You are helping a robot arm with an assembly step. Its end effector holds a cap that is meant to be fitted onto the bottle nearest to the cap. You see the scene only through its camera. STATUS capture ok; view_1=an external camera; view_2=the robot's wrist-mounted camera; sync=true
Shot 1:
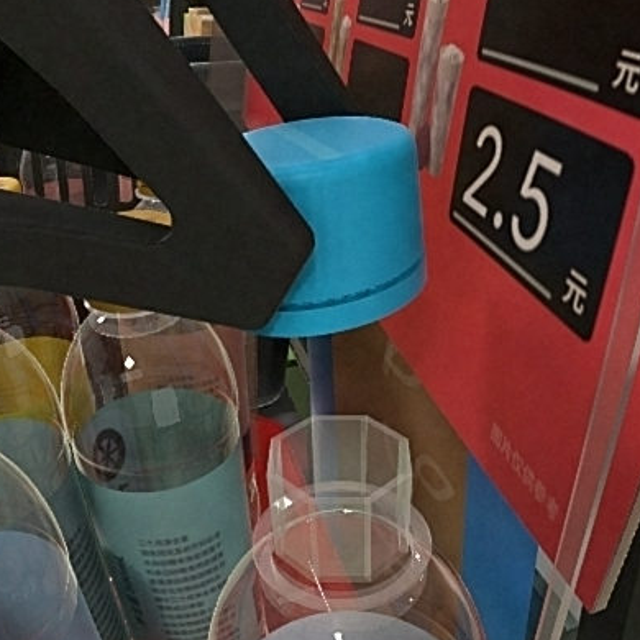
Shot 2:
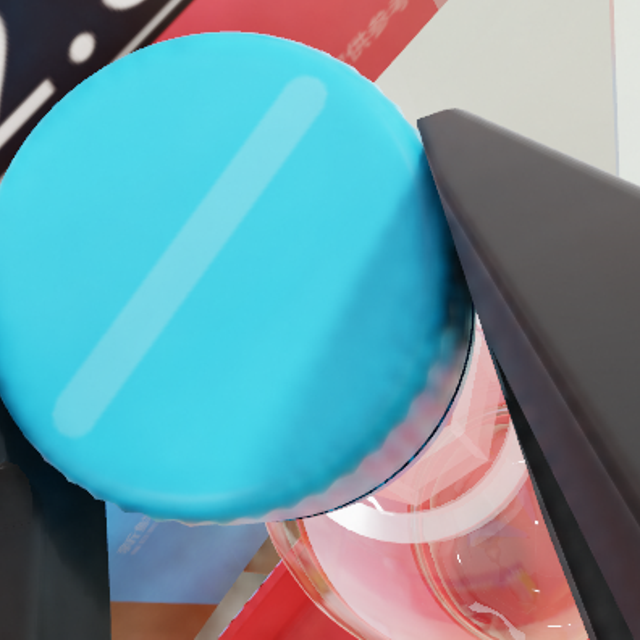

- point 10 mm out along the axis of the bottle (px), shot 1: [339, 403]
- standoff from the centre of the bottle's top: 29 mm
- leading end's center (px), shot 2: [274, 309]
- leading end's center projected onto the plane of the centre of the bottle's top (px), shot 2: [365, 390]
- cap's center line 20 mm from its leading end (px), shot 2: [195, 252]
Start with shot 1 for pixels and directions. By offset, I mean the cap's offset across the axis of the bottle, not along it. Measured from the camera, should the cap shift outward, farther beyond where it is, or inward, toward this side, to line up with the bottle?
Inward
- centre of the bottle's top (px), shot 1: [339, 456]
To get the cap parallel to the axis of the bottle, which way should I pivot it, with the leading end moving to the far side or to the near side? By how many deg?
near side, 1°
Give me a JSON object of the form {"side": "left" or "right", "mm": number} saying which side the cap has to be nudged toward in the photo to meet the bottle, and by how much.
{"side": "right", "mm": 3}
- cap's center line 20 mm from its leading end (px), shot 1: [302, 143]
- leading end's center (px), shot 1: [321, 283]
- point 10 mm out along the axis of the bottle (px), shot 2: [336, 335]
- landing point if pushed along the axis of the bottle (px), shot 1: [322, 451]
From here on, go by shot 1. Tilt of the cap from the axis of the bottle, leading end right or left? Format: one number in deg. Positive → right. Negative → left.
+9
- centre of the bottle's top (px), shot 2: [362, 360]
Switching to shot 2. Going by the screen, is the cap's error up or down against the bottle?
The error is down on the screen.
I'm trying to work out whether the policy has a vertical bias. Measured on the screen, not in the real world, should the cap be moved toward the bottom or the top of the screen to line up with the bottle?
Top
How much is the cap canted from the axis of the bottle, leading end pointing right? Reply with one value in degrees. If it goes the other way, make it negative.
-5
